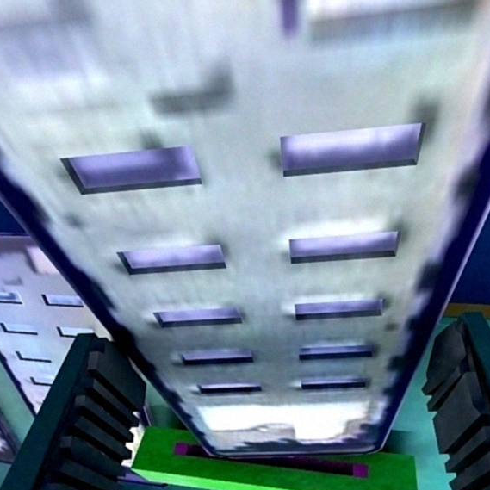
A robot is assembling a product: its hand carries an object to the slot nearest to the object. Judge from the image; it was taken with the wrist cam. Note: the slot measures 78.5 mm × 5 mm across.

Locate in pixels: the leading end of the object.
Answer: [294, 452]
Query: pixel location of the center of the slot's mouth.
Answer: [266, 459]
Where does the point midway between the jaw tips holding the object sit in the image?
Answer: [275, 354]
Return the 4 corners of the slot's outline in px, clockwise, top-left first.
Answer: [188, 444], [353, 463], [352, 475], [185, 454]
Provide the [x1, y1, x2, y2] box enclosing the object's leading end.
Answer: [222, 447, 368, 458]
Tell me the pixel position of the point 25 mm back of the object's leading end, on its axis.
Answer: [290, 433]
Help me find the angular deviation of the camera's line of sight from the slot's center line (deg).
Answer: 18 degrees
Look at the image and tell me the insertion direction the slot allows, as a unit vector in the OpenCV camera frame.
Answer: [0.09, 0.60, 0.80]
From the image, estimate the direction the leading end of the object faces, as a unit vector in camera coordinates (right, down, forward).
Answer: [0.09, 0.60, 0.79]
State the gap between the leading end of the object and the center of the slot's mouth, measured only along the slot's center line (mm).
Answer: 1.8 mm
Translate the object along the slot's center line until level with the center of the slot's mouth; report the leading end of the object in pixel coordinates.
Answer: [294, 454]
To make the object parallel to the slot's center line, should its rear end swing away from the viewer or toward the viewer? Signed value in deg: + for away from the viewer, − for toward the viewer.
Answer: 0
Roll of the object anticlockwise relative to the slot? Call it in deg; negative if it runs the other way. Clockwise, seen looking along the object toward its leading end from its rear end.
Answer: 8
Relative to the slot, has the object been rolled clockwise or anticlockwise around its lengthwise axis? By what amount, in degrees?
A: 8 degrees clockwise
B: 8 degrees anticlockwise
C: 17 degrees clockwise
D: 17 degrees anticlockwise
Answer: B
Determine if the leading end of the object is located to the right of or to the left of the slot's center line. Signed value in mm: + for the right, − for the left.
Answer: 12.8
